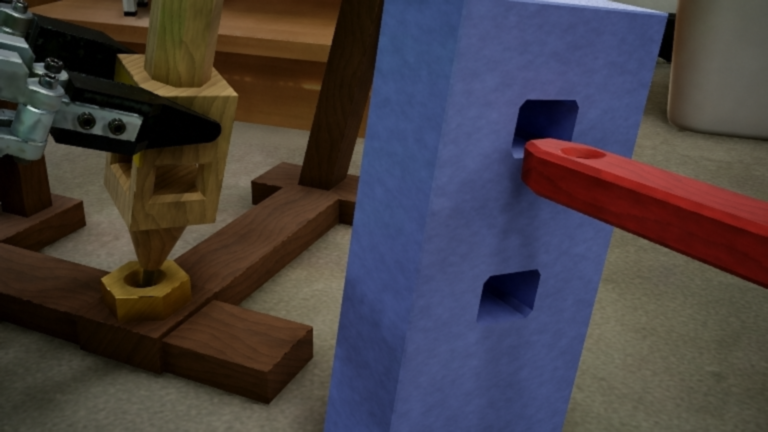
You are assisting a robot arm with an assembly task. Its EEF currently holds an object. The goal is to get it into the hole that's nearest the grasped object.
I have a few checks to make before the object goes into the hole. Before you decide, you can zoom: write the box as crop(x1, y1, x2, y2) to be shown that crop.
crop(370, 0, 730, 360)
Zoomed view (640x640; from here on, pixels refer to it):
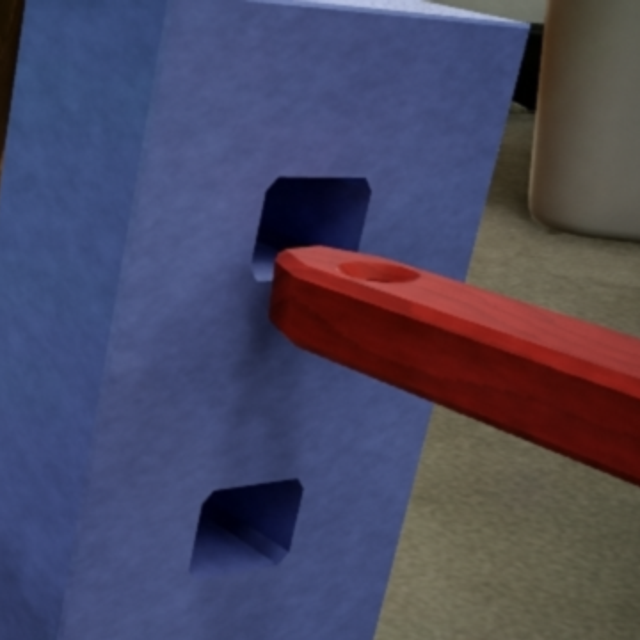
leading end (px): (291, 284)
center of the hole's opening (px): (312, 229)
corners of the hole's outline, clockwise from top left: (268, 176), (374, 177), (351, 277), (247, 281)
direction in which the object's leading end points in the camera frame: [-0.53, -0.30, 0.79]
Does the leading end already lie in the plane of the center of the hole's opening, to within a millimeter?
no
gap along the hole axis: 3 mm
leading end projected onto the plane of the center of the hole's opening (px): (276, 277)
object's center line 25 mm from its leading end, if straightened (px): (414, 339)
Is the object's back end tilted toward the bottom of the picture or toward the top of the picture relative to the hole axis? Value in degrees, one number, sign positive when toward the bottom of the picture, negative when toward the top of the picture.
-3
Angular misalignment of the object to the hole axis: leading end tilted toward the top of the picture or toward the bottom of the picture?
down
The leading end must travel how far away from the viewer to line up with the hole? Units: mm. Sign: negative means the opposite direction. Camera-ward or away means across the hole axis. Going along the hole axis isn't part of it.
3
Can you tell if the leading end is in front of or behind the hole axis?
in front
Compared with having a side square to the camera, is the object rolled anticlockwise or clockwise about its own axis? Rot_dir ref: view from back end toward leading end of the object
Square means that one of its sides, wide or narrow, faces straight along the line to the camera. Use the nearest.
anticlockwise
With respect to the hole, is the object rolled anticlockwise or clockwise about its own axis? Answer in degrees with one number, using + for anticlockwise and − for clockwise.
3
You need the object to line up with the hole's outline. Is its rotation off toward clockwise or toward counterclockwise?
It's off toward counterclockwise.
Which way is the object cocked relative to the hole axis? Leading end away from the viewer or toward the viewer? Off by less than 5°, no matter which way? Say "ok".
ok
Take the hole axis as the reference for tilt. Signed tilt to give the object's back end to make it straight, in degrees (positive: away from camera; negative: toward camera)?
+2°
